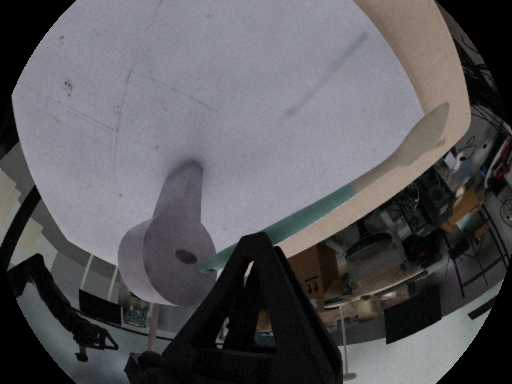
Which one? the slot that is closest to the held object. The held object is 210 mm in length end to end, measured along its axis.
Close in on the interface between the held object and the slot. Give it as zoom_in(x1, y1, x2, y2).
zoom_in(130, 210, 230, 310)
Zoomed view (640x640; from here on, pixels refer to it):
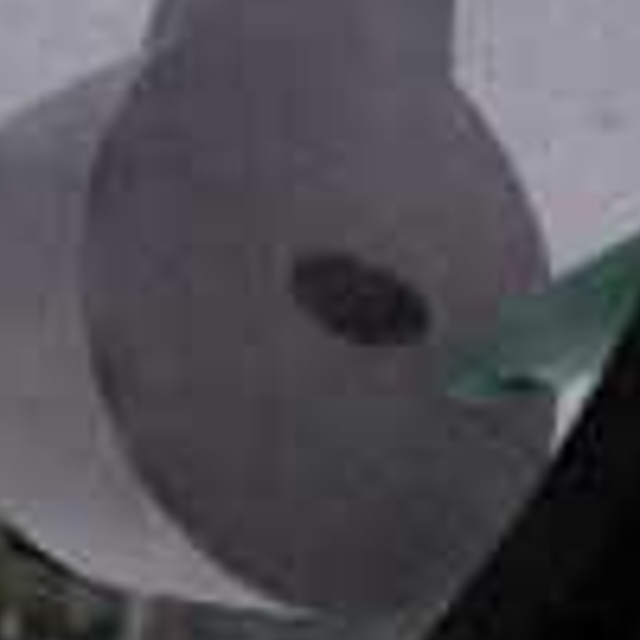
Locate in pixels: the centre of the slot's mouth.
(362, 302)
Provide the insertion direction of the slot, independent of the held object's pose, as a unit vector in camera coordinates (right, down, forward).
[-0.87, 0.33, 0.36]
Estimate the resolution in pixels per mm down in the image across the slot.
9.2
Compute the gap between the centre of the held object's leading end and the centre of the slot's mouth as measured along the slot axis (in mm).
7.1
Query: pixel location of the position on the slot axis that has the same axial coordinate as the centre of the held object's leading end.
(406, 294)
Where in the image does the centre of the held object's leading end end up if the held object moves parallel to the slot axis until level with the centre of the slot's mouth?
(404, 391)
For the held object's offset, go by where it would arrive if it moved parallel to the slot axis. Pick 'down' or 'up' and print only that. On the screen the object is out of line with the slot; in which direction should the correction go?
up
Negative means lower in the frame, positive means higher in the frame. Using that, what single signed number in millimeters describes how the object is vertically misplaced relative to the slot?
-10.3 mm
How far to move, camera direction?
3.6 mm toward the camera.
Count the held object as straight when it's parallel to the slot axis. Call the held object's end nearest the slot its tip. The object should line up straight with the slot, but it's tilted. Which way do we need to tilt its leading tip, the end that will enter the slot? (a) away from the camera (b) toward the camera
a
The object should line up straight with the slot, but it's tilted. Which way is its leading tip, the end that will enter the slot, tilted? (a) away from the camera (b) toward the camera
b
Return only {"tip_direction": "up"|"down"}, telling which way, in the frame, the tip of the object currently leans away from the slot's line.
{"tip_direction": "down"}
